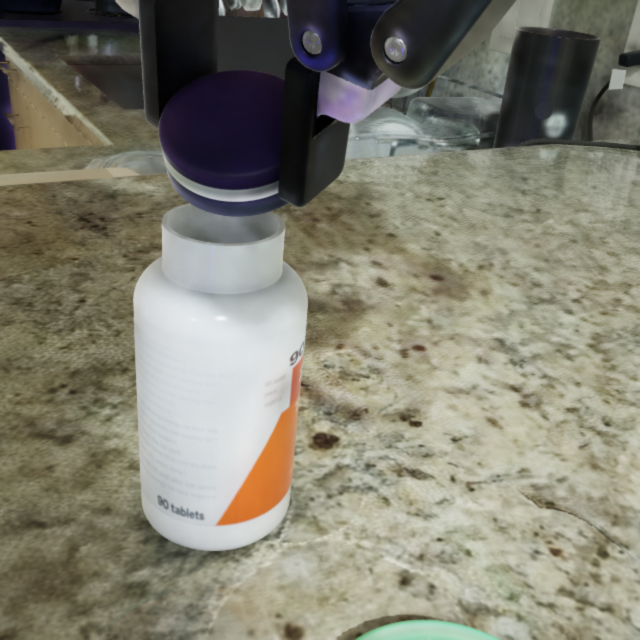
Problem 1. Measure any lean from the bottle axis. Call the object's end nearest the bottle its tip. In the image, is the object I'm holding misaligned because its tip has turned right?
Yes

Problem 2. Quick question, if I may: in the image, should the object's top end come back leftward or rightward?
It should come back 7° rightward.

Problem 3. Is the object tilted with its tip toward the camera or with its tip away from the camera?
It's tilted 29° with its tip away from the camera.

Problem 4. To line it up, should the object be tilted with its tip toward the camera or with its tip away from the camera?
Tilt it 29° with its tip toward the camera.

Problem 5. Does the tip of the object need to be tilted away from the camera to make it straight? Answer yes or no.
no

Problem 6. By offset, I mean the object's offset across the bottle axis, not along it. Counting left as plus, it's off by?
-4.3 mm

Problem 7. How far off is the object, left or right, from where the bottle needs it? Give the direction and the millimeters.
4.3 mm right

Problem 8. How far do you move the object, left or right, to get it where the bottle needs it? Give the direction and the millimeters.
4.3 mm left
